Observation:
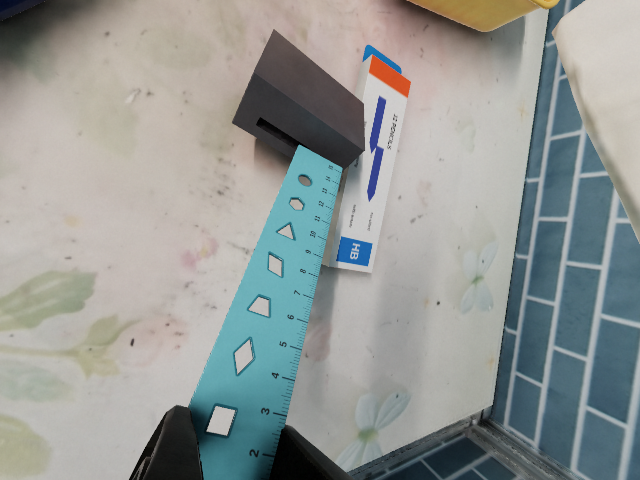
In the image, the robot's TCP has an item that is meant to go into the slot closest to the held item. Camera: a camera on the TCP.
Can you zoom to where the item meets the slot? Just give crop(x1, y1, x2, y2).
crop(170, 60, 470, 360)
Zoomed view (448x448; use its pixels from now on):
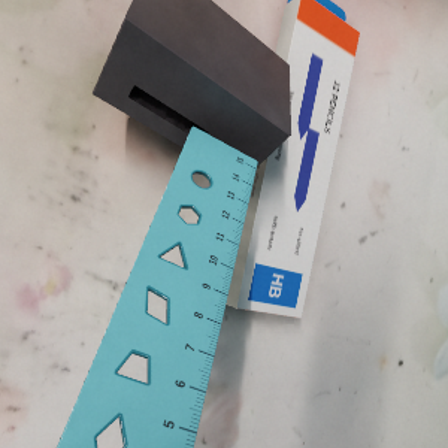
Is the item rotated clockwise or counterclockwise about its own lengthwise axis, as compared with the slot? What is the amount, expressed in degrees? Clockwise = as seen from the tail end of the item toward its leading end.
Counterclockwise, 10 deg
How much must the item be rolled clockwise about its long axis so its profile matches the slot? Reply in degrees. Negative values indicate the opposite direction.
10
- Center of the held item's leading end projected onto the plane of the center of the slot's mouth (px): (227, 127)
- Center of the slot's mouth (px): (170, 115)
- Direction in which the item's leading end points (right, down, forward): [0.19, -0.80, 0.57]
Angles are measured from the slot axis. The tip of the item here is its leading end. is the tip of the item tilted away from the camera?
yes
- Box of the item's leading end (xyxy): [191, 125, 258, 163]
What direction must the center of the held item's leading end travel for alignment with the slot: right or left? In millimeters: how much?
Left, 23.8 mm
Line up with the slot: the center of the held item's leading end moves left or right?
Left
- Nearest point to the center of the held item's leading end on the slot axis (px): (165, 132)
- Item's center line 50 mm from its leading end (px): (195, 239)
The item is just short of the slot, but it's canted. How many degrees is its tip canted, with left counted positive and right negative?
-7°
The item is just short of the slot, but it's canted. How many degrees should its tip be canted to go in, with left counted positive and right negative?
+7°
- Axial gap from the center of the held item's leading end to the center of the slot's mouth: 11.0 mm
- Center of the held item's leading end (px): (225, 145)
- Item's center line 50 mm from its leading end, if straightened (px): (213, 246)
